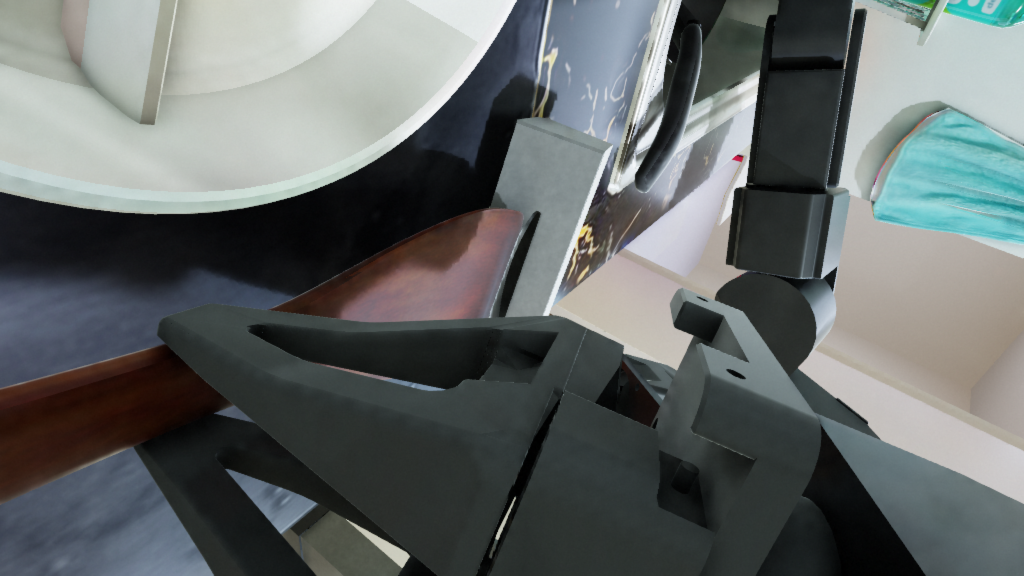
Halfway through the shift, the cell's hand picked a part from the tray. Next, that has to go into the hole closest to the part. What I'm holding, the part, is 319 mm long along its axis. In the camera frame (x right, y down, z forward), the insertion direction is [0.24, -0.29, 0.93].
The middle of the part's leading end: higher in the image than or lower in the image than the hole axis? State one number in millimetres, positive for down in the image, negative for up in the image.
-1.4

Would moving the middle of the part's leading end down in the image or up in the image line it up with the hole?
Down

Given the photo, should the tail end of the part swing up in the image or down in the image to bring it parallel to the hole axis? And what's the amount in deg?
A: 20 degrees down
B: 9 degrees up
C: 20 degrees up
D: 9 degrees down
D

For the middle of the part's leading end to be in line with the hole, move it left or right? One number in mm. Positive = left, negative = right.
-2.8

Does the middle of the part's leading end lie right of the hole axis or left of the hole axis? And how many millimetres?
Left, 2.8 mm

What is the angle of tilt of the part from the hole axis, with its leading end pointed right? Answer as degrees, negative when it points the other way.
6

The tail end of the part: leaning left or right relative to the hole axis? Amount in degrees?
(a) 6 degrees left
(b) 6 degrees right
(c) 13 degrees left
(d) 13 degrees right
a
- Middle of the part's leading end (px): [501, 280]
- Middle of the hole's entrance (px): [507, 282]
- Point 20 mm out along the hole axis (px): [496, 295]
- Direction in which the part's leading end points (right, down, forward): [0.33, -0.14, 0.93]
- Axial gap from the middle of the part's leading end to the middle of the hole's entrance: 1.1 mm
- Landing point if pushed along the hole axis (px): [501, 279]
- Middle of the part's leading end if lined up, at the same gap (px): [506, 283]
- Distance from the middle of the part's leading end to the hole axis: 3.1 mm
